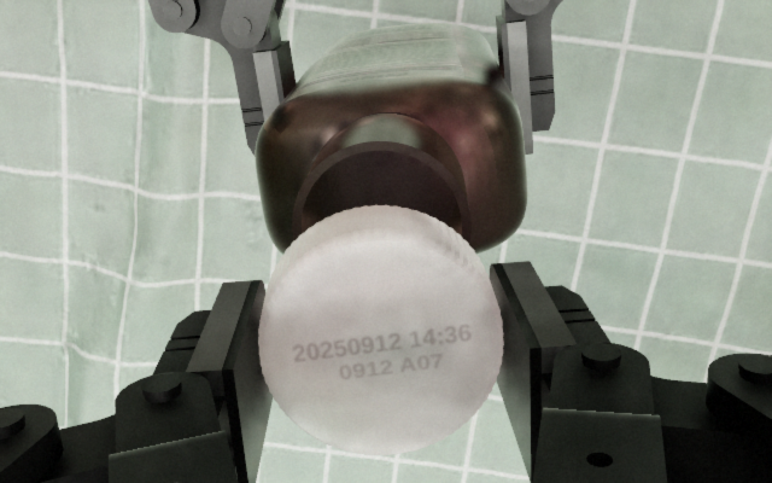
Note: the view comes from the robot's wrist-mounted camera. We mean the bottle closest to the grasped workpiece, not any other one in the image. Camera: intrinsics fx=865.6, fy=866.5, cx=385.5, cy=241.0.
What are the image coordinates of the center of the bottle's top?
(381, 229)
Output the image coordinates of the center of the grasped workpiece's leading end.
(379, 314)
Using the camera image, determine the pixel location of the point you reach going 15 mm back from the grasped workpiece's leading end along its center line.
(381, 351)
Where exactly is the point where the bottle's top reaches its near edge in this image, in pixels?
(395, 141)
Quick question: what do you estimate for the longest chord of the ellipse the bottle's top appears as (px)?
179 px
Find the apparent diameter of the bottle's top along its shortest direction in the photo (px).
167 px
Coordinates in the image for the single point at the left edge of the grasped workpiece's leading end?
(264, 299)
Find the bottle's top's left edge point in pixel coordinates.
(291, 214)
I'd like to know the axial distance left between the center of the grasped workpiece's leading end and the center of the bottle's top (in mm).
14.3 mm
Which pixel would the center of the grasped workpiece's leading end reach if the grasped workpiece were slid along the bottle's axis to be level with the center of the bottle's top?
(384, 283)
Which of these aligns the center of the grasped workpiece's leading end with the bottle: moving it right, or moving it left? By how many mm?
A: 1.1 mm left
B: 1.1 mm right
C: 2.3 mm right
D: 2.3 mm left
D
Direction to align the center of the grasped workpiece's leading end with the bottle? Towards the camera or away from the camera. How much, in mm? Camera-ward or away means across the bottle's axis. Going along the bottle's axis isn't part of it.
Towards, 11.1 mm
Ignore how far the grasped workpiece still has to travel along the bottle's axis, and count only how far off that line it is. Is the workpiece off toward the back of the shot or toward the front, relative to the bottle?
Toward the back
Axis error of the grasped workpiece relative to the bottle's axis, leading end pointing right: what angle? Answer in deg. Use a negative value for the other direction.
-4.8
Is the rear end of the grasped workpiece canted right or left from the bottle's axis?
Right
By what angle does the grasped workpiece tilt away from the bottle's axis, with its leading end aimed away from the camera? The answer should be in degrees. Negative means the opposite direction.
2.2
